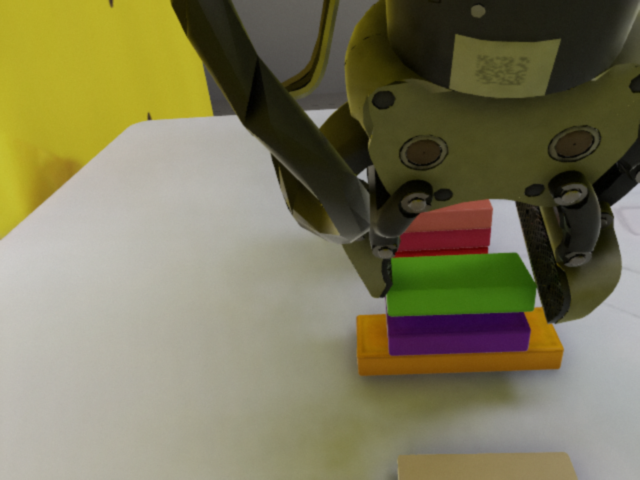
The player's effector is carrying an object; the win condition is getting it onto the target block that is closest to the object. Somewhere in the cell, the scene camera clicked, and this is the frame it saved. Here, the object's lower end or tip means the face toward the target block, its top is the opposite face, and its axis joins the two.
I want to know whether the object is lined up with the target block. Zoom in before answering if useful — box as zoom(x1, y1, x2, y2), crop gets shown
zoom(360, 140, 600, 380)
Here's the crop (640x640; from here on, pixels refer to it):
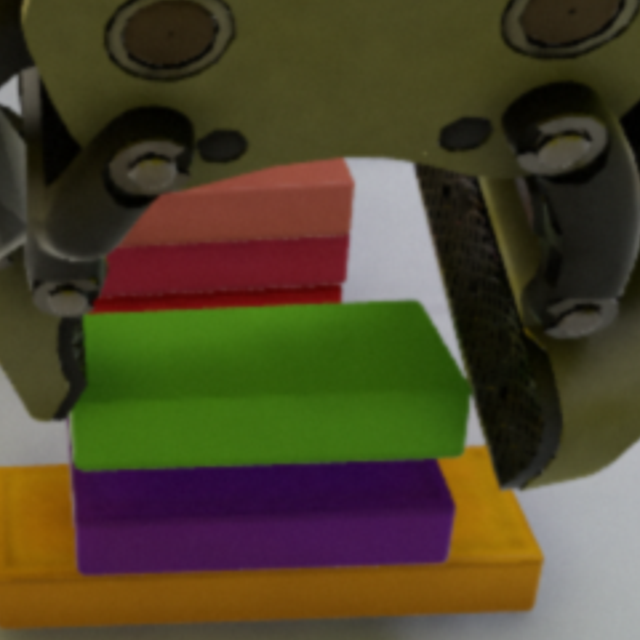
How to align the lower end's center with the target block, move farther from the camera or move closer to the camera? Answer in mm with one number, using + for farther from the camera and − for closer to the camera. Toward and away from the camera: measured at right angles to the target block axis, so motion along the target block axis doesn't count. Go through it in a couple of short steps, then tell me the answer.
Lower end at (252, 416), target block at (250, 454)
Gap along the axis ≈ 8.2 mm
Pushed straight on, it lands at (250, 454)
Its miss has a component of 0.6 px closer to the camera
Scale that way ≈ 3.86 px/mm
Offset = 0.6 / 3.86 = 0.2 mm
Answer: +0.2
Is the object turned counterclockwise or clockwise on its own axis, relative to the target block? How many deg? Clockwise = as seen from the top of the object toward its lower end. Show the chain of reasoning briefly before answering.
Across its lower end, its midline runs from (68, 423) to (439, 409)
Matched to the target block, that would run from (68, 422) to (439, 409)
So it's rolled about 0°
Answer: 0 deg
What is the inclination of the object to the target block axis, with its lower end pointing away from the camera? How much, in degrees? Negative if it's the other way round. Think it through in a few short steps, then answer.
If it were straight, the object would be seen about 52° from end-on
It's seen about 58° from end-on
Its top leans 58 - 52 = 6° farther from the camera, so its lower end points closer to the camera
Answer: -6
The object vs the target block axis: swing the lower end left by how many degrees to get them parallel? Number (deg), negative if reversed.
+1
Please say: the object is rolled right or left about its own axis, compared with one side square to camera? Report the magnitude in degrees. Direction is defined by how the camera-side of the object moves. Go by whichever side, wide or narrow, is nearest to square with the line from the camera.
right, 10 deg
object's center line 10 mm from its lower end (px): (253, 363)
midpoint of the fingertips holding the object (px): (253, 388)
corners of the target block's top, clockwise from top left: (64, 406), (412, 391), (461, 507), (73, 522)
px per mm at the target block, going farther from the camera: 3.9
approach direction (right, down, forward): [0.10, 0.84, 0.53]
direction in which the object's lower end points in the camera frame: [0.08, 0.90, 0.44]
